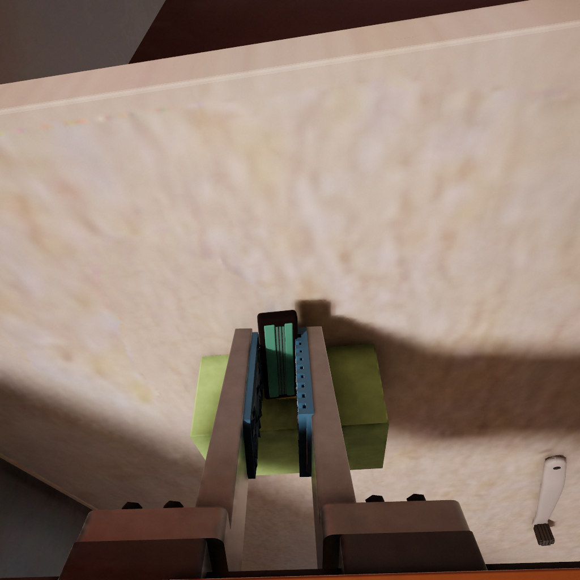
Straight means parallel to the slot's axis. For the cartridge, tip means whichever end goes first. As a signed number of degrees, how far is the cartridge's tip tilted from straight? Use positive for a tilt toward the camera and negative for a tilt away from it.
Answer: +7°

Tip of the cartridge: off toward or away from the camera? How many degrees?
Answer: Toward, 7°

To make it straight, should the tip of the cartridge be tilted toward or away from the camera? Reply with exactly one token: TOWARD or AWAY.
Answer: AWAY

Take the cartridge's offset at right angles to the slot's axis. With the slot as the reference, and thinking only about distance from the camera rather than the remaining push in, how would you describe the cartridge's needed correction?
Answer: Further from the camera

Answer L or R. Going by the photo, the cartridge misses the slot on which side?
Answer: L

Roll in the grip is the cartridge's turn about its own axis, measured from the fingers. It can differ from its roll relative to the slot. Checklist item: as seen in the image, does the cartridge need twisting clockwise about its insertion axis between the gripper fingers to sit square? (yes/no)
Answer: Yes

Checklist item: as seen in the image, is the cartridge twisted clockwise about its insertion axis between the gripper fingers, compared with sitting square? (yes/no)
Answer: No

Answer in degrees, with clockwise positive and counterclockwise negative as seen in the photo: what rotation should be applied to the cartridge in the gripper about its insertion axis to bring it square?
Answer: +6°

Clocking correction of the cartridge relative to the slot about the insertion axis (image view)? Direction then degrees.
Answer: CW 7 deg

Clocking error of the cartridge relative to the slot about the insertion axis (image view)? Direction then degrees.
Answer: CCW 7 deg

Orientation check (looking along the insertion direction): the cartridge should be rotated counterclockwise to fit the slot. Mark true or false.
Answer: False

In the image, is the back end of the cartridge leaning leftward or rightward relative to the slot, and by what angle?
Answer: Rightward, 6°

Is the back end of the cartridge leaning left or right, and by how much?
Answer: Right, 6°

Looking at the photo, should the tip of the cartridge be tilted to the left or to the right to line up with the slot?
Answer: To the right.
